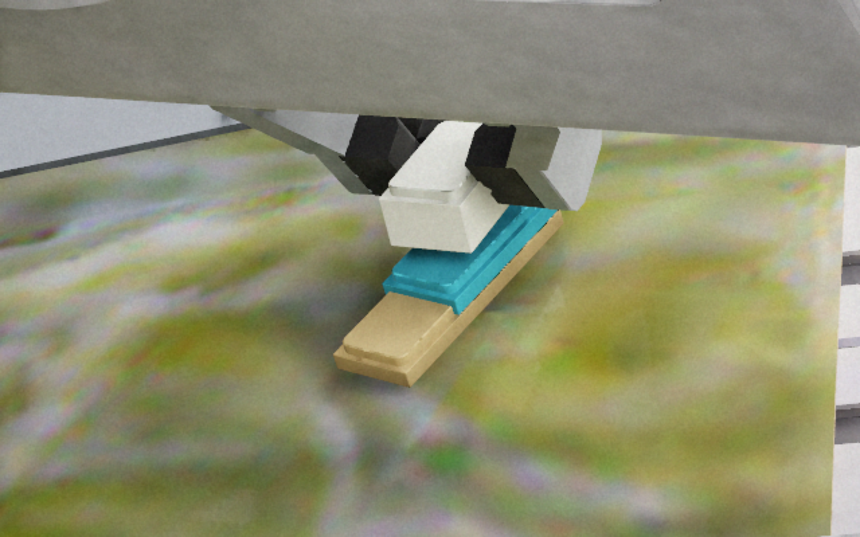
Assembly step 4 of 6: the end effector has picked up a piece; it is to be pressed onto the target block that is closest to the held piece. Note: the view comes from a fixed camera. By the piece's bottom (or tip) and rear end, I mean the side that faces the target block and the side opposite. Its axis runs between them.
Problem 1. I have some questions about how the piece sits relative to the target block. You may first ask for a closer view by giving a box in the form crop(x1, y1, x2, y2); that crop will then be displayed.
crop(360, 100, 660, 400)
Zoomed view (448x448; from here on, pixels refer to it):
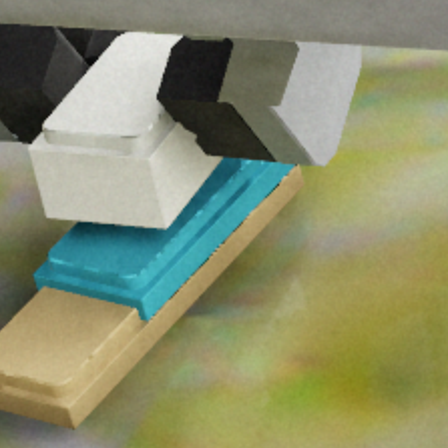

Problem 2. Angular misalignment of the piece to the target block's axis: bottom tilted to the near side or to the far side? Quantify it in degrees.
3° to the near side

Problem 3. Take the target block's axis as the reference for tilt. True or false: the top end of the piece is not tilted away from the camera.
False

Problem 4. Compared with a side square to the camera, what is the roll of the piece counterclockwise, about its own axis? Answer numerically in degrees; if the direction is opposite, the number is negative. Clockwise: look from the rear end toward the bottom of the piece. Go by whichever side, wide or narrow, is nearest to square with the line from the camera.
-34

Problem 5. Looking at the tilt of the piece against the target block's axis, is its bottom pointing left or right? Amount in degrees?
2° left

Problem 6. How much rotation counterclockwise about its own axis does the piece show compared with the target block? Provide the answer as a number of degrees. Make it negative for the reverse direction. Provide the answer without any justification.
9

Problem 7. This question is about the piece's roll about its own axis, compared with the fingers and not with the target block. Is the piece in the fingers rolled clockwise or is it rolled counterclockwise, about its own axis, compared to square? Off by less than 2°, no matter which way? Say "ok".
ok

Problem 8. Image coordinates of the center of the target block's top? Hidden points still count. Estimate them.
x=160, y=193

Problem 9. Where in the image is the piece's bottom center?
x=152, y=167

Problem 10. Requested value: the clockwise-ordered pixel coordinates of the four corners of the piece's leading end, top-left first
x=137, y=107, x=256, y=117, x=167, y=229, x=45, y=218

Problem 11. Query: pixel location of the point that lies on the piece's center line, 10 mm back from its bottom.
x=133, y=94

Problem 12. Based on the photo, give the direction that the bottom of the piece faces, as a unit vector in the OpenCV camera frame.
[0.21, 0.83, 0.52]

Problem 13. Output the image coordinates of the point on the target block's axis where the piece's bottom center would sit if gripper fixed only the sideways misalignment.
x=152, y=167

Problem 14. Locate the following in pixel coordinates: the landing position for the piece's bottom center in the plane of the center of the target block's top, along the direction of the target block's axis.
x=159, y=193
